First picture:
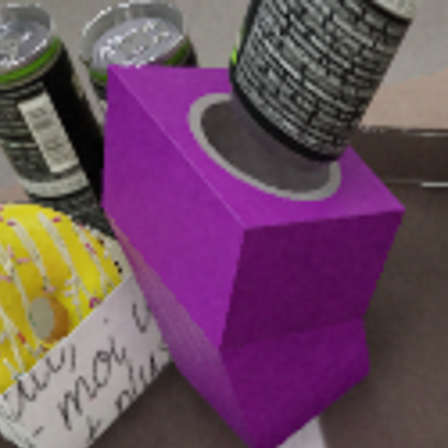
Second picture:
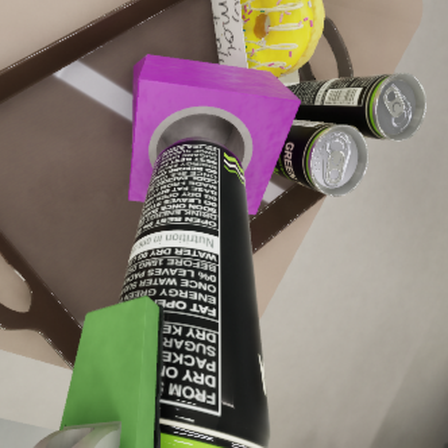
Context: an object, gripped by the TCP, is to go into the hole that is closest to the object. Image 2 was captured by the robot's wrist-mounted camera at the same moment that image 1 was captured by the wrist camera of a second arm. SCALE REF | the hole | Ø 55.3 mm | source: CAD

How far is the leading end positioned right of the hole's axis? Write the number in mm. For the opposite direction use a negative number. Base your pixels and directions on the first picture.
3.0
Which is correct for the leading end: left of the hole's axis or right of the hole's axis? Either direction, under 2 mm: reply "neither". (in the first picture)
right
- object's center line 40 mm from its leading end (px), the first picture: (325, 25)
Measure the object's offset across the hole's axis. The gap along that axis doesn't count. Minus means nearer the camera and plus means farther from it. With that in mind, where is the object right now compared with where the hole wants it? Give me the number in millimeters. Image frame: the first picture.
+1.8 mm
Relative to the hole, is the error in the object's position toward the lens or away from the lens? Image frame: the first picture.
Away from the lens
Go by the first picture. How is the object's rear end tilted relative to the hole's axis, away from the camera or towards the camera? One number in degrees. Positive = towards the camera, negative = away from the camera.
-2
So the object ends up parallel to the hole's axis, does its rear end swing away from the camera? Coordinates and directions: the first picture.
no
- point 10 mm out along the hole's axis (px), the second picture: (201, 162)
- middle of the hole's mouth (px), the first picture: (267, 146)
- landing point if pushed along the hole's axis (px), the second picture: (197, 157)
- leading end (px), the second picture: (198, 163)
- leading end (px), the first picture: (278, 132)
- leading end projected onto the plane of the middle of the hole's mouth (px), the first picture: (275, 147)
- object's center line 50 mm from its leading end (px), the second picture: (192, 238)
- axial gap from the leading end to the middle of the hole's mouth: 5.8 mm
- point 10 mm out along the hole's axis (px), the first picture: (273, 119)
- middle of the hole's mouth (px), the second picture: (200, 153)
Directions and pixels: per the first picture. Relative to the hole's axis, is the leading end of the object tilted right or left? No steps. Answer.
left
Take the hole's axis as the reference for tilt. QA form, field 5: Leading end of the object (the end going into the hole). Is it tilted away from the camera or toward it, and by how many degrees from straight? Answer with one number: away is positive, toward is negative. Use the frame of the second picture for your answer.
-7°
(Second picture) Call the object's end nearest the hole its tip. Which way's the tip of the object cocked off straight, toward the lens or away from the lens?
Toward
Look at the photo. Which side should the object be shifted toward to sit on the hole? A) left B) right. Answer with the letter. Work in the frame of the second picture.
B
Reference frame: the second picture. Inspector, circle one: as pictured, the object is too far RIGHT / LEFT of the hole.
Left
